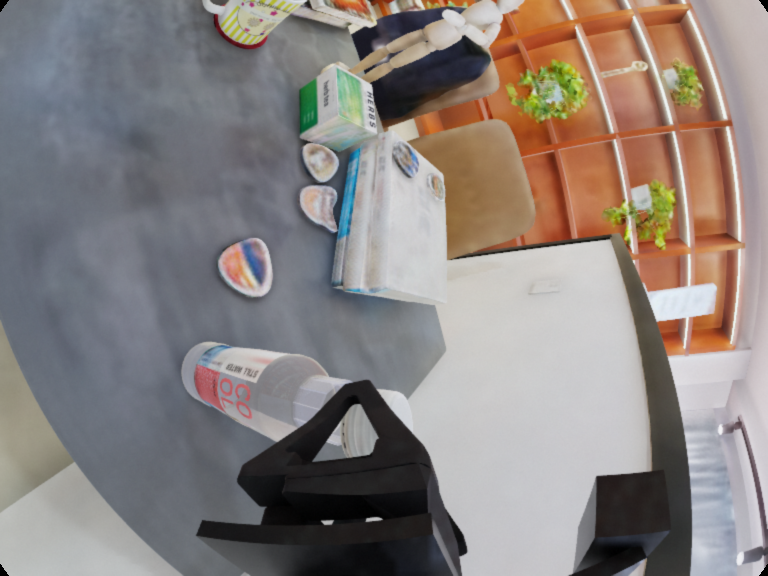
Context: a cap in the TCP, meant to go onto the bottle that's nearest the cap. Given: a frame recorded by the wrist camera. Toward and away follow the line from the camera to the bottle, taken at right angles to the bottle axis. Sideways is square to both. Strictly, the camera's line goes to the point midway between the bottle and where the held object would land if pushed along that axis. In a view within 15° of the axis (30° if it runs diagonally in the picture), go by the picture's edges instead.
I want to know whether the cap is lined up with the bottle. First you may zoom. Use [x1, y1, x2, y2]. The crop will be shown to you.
[280, 360, 440, 520]
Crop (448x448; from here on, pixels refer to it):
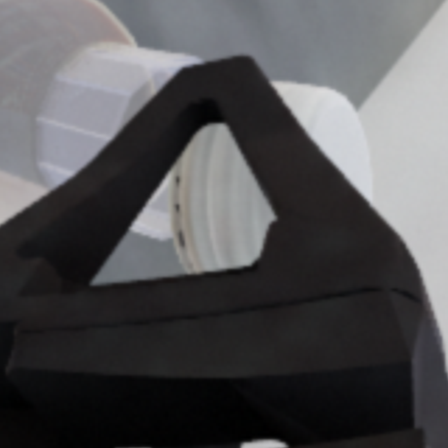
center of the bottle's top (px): (178, 148)
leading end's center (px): (218, 192)
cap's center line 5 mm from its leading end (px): (242, 193)
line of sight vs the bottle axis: 47°
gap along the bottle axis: 6 mm
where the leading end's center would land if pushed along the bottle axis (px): (197, 186)
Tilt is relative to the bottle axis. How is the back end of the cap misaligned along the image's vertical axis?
Tilted up
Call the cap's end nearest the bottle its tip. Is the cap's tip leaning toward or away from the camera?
It's leaning toward the camera.
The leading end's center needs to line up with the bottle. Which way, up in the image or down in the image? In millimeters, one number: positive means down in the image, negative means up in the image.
-6
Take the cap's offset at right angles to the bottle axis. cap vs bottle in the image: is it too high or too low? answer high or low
low
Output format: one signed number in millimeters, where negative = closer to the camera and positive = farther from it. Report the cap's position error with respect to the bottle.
8
